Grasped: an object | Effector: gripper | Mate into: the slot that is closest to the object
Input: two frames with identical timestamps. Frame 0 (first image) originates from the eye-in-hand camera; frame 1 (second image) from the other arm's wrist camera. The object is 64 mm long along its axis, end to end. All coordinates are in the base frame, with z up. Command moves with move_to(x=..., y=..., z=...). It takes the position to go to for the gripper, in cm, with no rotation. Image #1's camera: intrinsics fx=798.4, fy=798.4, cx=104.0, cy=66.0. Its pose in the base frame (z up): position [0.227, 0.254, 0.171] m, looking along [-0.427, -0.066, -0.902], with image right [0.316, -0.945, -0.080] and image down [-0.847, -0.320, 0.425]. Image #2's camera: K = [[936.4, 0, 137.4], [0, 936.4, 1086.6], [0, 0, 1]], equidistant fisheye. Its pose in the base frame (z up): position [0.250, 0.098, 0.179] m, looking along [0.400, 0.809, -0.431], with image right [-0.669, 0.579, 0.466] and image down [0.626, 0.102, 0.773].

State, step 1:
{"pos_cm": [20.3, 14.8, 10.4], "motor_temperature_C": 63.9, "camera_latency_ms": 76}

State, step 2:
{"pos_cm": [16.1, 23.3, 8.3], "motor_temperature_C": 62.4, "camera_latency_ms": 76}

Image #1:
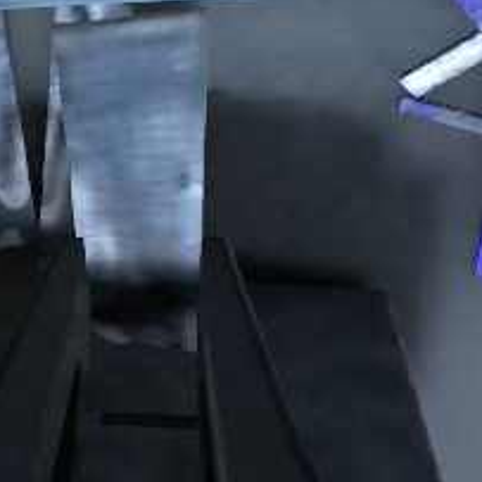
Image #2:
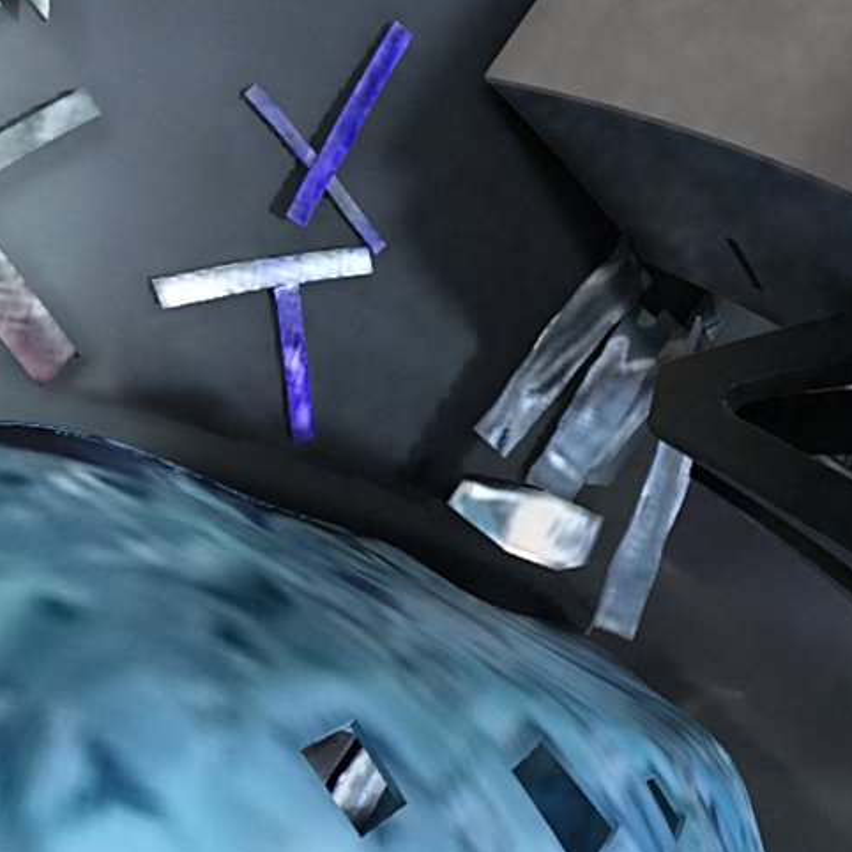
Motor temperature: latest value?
62.4 C
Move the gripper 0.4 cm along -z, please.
move_to(x=16.1, y=23.3, z=7.9)
